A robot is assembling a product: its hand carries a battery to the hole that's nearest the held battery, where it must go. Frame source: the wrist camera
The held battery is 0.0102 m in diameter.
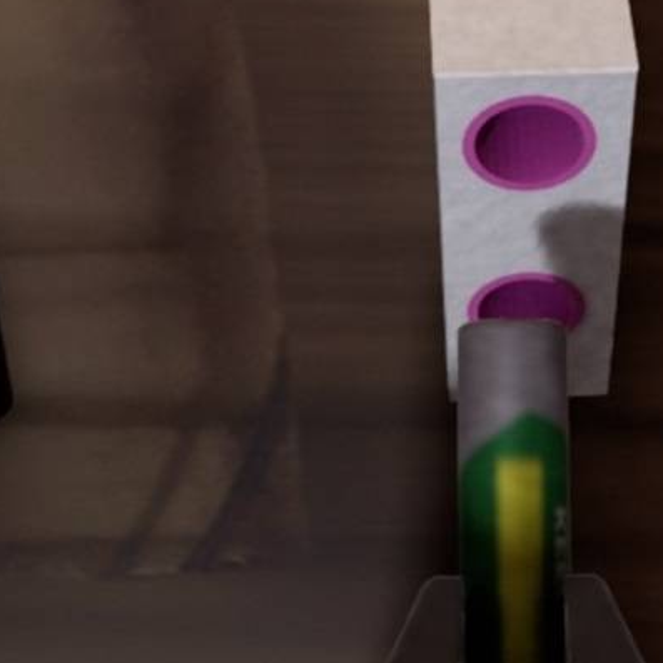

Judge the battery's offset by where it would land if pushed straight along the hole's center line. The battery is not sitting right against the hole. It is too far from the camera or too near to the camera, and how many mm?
Too near to the camera, by 5.4 mm.
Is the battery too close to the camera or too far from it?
Too close
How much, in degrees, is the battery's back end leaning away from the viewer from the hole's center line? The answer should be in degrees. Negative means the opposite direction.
31
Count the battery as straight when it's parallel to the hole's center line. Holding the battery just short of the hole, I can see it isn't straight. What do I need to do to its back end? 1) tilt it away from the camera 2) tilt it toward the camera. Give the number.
2
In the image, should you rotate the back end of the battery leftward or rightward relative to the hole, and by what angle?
Rightward, 4°
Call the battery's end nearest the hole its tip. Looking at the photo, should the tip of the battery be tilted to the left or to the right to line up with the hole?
To the left.
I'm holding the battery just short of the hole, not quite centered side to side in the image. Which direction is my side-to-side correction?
Rightward.
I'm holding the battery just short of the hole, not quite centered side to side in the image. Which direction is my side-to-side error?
Leftward.
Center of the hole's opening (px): [529, 144]
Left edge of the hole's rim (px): [473, 149]
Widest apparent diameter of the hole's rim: 112 px
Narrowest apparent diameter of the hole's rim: 78 px
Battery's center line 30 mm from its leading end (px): [515, 647]
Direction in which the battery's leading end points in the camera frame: [-0.02, -1.00, 0.09]
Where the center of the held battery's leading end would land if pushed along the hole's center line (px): [495, 110]
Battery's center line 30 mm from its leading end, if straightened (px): [534, 609]
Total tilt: 31°
